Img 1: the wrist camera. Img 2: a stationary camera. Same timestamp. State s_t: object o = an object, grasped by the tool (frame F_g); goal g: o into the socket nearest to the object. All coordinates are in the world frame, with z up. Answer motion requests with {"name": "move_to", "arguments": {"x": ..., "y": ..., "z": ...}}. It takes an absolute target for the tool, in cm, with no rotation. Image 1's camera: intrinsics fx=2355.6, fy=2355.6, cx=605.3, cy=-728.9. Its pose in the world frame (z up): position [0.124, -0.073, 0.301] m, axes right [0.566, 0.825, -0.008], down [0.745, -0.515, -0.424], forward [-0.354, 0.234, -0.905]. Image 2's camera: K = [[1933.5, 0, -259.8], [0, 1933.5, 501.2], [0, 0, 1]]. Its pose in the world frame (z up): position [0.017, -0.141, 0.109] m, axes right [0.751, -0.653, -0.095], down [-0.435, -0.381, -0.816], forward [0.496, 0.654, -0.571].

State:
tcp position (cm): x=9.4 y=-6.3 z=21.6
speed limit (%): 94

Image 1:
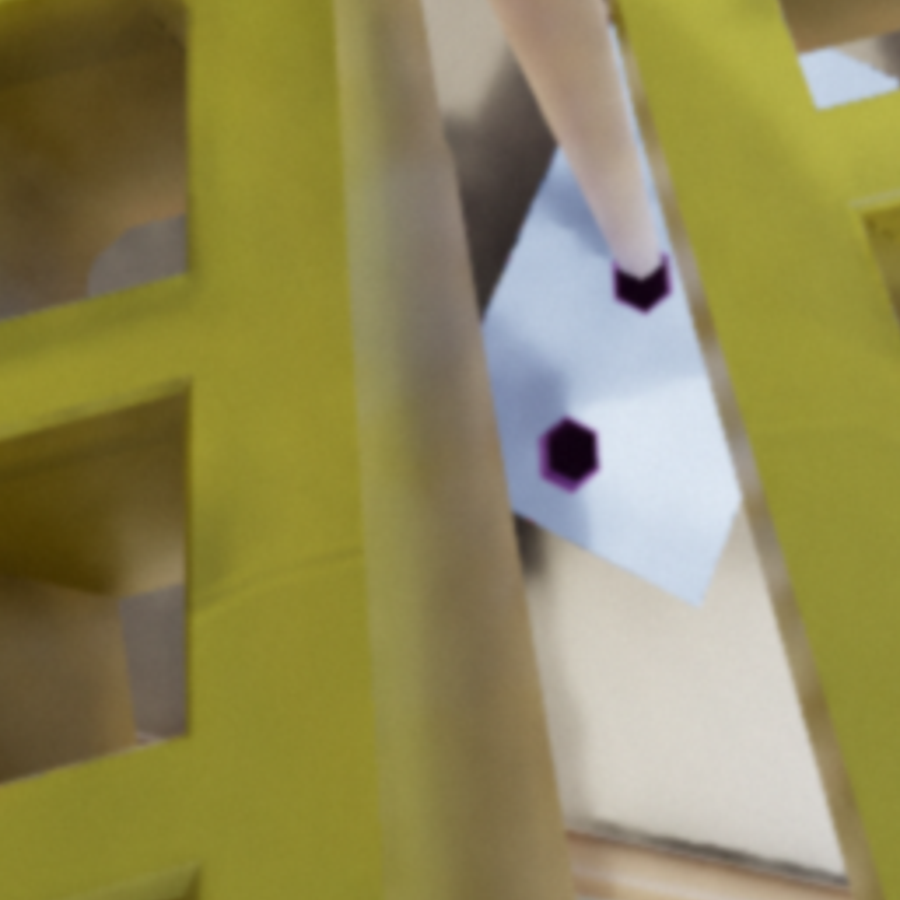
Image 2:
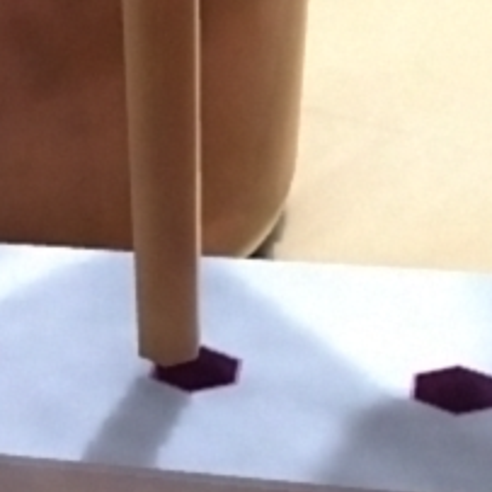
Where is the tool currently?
x=9.4 y=-6.3 z=21.6
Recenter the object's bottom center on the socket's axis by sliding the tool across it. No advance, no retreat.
{"name": "move_to", "arguments": {"x": 9.6, "y": -6.4, "z": 21.6}}
